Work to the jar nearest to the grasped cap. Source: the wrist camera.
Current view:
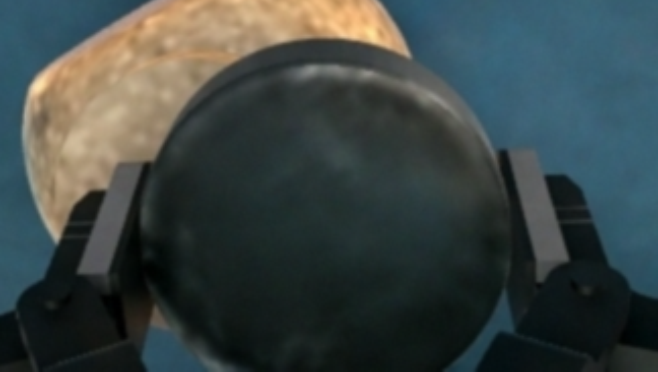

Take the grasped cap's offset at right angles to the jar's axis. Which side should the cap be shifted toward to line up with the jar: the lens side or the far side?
the far side
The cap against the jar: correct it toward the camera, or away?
away
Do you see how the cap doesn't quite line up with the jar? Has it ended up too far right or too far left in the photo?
It's ended up too far right.
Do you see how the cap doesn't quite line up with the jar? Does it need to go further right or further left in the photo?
It needs to go further left.
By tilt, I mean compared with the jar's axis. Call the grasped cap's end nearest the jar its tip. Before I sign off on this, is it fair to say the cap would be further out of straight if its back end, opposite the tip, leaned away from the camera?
Yes
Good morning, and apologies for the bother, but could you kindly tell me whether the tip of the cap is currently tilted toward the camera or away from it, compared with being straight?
Toward
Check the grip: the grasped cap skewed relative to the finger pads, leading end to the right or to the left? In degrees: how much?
0.0°
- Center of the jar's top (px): (195, 199)
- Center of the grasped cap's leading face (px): (326, 206)
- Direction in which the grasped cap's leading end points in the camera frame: [0.05, -0.22, 0.97]
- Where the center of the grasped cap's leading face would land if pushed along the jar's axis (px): (327, 198)
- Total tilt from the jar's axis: 4.2°
